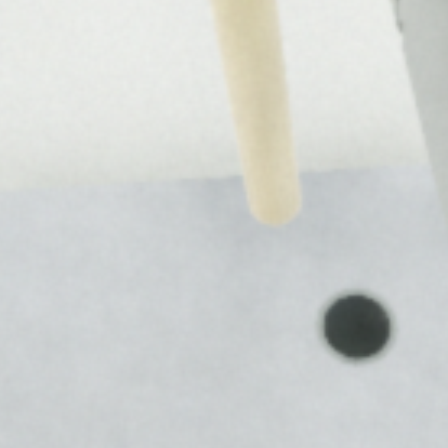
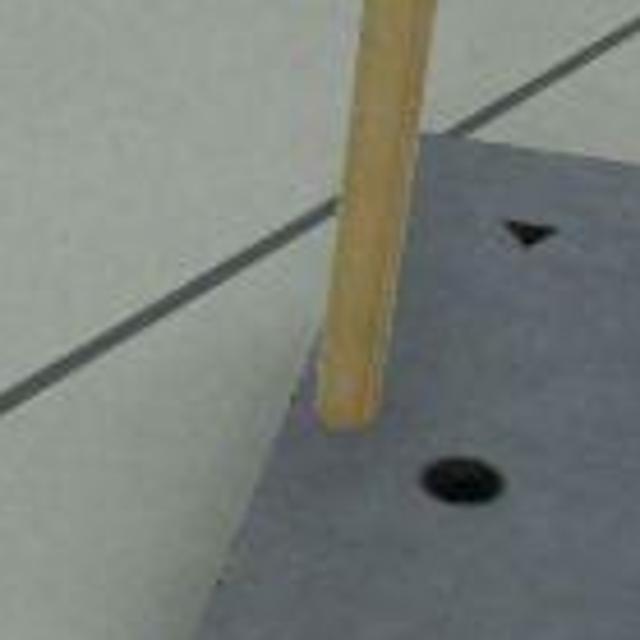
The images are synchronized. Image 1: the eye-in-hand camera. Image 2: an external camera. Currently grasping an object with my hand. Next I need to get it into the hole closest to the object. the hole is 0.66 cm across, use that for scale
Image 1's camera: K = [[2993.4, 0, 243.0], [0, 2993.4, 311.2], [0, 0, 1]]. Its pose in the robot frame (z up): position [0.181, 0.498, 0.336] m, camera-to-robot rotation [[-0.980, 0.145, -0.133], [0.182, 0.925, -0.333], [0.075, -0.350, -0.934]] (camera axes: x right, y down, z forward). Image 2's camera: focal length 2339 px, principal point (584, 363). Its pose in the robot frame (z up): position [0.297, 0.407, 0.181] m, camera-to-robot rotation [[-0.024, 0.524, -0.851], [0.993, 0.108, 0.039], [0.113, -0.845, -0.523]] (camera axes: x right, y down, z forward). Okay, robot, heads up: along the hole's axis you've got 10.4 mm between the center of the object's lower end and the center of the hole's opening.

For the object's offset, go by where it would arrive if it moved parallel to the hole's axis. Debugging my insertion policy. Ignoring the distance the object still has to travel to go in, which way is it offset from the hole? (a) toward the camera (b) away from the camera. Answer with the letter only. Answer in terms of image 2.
a

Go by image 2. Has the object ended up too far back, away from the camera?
No

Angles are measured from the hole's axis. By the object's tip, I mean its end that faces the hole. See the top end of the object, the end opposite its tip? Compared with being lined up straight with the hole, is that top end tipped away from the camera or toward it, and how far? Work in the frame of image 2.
Toward the camera, 9 degrees.
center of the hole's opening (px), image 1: (357, 326)
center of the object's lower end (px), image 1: (275, 202)
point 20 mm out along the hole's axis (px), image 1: (381, 250)
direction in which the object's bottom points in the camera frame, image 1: [0.06, 0.27, 0.96]
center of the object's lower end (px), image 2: (345, 412)
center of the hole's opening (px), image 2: (462, 481)
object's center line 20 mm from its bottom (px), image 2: (371, 215)
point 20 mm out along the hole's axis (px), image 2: (483, 279)
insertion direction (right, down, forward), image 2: [-0.11, 0.84, 0.52]
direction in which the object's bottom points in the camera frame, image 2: [-0.16, 0.75, 0.64]
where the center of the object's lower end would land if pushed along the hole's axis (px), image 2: (338, 517)
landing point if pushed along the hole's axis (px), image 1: (266, 243)

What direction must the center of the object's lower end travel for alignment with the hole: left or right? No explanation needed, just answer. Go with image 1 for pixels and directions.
right

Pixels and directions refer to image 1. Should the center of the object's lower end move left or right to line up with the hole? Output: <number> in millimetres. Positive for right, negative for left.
11
